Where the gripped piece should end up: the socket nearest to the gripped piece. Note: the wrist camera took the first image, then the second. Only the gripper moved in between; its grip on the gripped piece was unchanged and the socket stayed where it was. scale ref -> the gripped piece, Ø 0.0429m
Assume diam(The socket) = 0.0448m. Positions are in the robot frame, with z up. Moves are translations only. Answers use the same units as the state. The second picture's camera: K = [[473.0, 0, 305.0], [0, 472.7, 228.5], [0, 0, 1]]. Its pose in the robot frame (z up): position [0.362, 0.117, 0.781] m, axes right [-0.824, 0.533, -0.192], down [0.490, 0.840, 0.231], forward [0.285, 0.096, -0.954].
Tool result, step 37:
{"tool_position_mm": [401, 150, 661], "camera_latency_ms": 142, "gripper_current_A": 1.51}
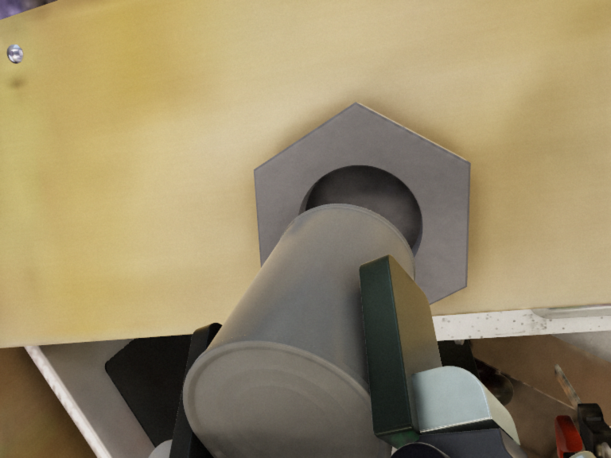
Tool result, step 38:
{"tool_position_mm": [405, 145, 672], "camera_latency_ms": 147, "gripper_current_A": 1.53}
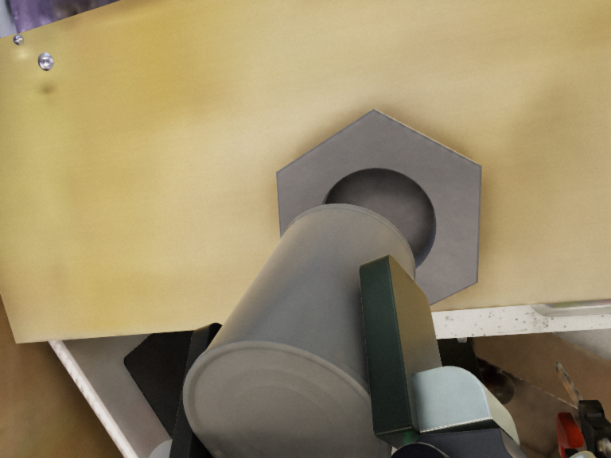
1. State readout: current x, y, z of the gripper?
[405, 145, 672]
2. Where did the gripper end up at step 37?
[401, 150, 661]
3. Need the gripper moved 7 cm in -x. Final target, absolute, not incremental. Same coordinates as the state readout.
[335, 145, 672]
